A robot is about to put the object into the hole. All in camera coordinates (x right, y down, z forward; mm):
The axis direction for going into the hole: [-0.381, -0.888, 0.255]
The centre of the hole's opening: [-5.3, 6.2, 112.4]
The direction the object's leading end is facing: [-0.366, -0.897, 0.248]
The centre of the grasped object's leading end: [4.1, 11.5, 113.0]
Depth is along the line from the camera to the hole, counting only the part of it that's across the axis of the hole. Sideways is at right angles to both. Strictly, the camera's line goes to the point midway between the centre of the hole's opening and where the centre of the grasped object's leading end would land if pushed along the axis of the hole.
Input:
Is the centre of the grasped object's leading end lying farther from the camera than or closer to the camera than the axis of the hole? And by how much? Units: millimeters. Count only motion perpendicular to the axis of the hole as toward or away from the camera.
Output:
farther, 2.5 mm
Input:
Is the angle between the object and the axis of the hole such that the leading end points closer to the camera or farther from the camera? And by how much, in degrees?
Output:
0°
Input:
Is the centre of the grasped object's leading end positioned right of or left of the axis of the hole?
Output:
right
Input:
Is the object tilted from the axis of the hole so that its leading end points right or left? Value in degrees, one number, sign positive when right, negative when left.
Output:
1
